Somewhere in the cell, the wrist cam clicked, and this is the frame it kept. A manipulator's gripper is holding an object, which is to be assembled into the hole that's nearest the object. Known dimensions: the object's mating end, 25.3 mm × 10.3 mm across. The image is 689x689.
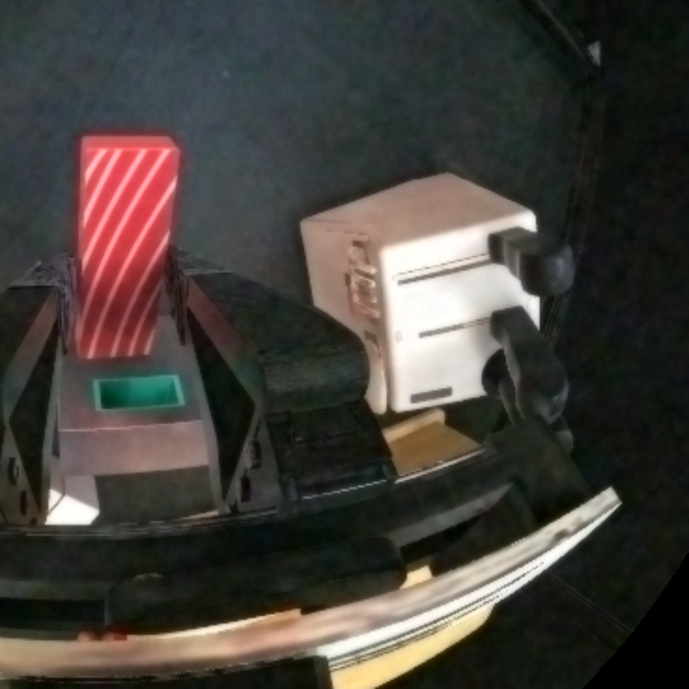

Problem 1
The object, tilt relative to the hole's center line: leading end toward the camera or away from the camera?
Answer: Toward
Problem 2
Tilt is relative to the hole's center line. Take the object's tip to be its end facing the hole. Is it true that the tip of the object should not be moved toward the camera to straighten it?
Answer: Yes
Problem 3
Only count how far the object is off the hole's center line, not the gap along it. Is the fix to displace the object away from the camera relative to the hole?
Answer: No
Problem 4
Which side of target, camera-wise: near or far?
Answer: Far.
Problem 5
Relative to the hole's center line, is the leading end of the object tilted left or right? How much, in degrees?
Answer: 0°
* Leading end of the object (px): (112, 347)
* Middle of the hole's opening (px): (138, 392)
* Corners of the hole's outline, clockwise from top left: (98, 381), (172, 377), (179, 403), (101, 409)
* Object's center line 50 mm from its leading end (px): (124, 223)
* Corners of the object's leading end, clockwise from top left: (75, 339), (145, 334), (151, 355), (77, 359)
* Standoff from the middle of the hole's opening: 13.7 mm
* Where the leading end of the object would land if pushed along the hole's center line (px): (110, 371)
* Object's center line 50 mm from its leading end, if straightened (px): (122, 229)
